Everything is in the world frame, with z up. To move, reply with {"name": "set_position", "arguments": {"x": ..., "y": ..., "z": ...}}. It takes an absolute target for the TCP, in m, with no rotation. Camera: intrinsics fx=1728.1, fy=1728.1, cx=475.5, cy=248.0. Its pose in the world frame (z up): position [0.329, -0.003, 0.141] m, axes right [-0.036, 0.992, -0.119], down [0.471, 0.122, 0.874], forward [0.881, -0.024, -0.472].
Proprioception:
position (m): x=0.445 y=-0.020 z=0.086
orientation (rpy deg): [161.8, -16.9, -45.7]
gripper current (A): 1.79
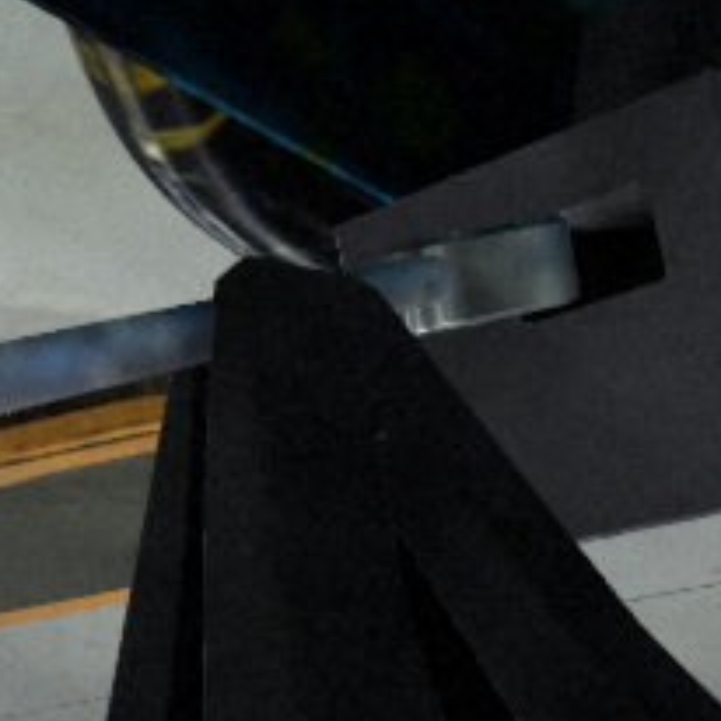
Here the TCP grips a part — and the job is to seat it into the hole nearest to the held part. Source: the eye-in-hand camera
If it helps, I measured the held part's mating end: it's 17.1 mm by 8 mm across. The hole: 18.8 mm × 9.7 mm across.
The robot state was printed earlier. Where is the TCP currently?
x=0.445 y=-0.020 z=0.086

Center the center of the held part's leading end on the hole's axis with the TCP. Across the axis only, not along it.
{"name": "set_position", "arguments": {"x": 0.445, "y": -0.020, "z": 0.086}}
